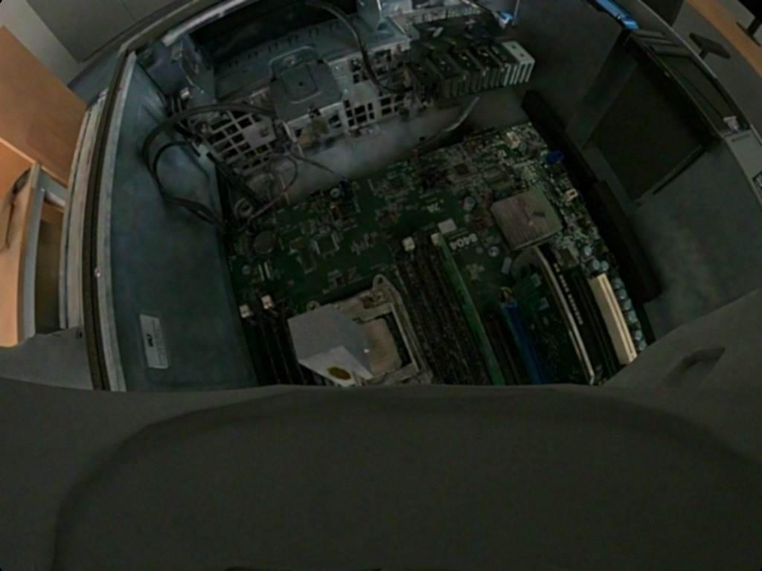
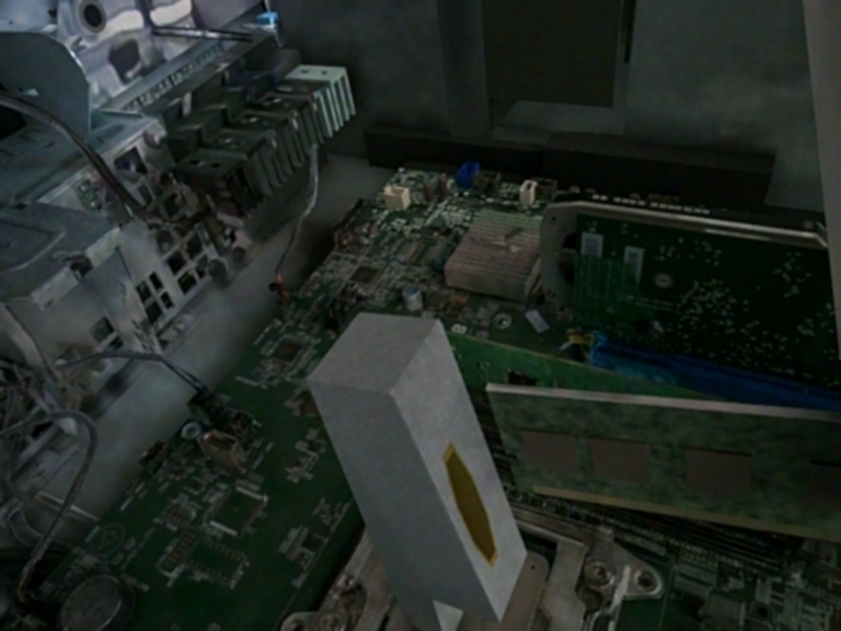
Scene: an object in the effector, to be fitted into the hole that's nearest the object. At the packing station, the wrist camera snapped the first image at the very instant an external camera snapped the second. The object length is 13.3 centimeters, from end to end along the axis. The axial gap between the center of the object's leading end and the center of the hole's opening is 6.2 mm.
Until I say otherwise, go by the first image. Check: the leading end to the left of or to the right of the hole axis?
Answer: right
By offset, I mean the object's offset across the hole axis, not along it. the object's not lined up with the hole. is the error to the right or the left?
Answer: to the right
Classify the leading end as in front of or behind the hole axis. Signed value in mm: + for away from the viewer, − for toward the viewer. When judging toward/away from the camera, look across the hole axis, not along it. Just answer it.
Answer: -13.9
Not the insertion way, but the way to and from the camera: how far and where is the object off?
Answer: 13.9 mm too close to the camera
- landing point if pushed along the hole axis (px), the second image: x=476, y=435
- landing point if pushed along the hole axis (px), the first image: x=353, y=363
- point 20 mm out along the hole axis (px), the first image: x=353, y=412
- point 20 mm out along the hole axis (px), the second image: x=566, y=535
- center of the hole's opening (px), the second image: x=472, y=510
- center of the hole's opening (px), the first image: x=340, y=374
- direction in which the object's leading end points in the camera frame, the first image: [-0.42, -0.81, 0.40]
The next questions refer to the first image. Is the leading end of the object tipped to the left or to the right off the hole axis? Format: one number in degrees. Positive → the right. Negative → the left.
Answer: -6
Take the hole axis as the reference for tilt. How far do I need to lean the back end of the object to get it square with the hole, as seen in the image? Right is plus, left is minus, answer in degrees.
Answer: -6°
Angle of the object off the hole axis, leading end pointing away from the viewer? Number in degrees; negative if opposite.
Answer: 0
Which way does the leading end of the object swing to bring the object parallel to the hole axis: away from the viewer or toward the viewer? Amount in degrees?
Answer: 0°
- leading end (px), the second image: x=504, y=440
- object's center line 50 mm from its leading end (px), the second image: x=794, y=477
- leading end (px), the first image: x=358, y=375
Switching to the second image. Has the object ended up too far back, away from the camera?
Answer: No
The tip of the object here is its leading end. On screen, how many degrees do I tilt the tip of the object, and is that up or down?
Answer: 4°, up
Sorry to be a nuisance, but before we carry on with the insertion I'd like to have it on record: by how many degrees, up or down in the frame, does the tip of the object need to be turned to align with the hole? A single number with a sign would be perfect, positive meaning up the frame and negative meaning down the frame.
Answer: +4°
